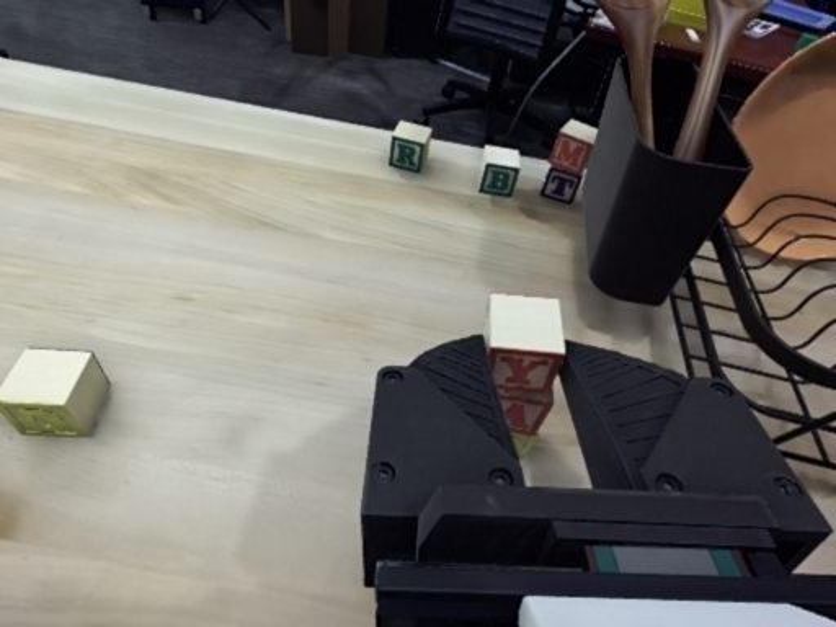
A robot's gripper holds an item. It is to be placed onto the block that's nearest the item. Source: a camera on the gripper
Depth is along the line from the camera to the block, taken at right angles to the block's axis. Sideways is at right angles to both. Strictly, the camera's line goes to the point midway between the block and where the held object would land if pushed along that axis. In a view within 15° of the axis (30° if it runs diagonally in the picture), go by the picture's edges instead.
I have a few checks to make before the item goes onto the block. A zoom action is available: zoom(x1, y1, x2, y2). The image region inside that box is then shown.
zoom(420, 300, 590, 470)
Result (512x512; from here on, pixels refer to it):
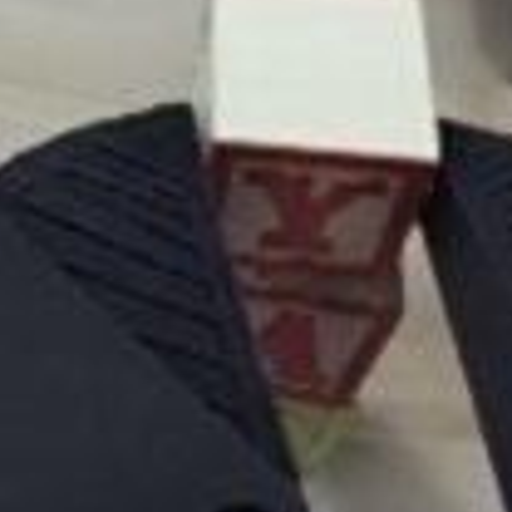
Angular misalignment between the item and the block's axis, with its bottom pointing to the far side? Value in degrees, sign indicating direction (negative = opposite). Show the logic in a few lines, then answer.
Bottom at (284, 188)
20 mm back along its center line: (308, 105)
If it were straight, that would be at (323, 102)
The difference has a component of 8.3 px to the near side
At about 5.07 px/mm, that's 8.3 / 5.07 = 1.6 mm
Its top leans asin(1.6 / 20) = 5° that way, so its bottom points to the far side
=> 5
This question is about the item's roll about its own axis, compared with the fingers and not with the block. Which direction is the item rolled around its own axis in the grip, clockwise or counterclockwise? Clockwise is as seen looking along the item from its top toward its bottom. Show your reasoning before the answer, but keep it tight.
Across its bottom, its midline runs from (187, 179) to (382, 197)
Square in the fingers, that would run from (187, 185) to (381, 191)
So it's rolled about 4° clockwise
=> clockwise
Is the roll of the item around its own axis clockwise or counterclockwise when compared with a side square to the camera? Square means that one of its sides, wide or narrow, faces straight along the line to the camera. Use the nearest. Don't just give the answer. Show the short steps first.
Across its bottom, its midline runs from (187, 179) to (382, 197)
Square to the camera, that would run from (190, 160) to (380, 217)
So it's rolled about 15° counterclockwise
=> counterclockwise
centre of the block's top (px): (304, 212)
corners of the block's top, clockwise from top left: (210, 119), (392, 151), (408, 313), (208, 278)
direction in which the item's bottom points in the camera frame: [-0.02, 0.66, 0.75]
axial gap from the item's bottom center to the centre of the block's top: 3.1 mm
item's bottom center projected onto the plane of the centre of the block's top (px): (278, 200)
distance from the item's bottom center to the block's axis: 4.2 mm
